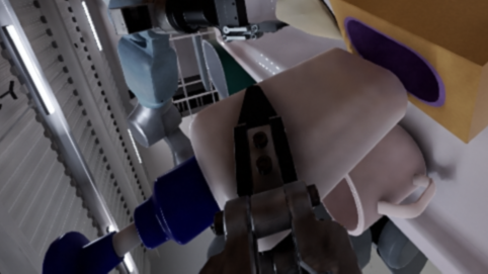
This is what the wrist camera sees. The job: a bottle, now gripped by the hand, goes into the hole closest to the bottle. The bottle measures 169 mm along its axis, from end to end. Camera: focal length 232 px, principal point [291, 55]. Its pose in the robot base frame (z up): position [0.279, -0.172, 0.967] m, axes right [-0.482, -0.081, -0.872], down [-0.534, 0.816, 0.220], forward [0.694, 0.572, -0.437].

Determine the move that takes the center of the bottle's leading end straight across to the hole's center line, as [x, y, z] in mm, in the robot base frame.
[-6.1, -13.0, 7.4]
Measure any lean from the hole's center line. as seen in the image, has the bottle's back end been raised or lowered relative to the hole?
it's been raised.
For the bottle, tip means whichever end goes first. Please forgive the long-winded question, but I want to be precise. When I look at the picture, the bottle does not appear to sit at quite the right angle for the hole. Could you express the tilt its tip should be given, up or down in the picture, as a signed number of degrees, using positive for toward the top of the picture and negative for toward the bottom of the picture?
+3°
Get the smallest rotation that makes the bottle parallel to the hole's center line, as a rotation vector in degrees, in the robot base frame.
[-23, 8, -4]
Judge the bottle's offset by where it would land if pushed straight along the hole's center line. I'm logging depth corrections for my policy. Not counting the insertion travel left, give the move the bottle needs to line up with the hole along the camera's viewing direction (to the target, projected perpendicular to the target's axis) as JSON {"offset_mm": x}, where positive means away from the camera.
{"offset_mm": -16.0}
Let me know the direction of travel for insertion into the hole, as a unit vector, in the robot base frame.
[0.00, -0.49, -0.87]
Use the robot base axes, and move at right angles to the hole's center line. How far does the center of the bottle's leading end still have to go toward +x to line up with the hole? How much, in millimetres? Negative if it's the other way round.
-6.1
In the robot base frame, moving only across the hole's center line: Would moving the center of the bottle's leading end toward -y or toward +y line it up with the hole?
-y
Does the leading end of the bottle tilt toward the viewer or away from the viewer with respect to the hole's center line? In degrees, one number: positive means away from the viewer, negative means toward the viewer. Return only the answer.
24
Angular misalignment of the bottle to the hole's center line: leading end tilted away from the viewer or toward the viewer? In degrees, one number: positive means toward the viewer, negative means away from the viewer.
-24
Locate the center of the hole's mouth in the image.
[385, 58]
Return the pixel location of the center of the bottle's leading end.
[363, 79]
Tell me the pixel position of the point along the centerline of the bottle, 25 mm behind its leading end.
[339, 95]
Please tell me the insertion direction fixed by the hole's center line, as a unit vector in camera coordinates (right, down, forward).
[0.80, -0.59, 0.10]
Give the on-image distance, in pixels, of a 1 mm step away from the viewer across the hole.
0.6
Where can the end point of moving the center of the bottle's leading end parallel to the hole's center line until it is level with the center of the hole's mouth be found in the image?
[380, 66]
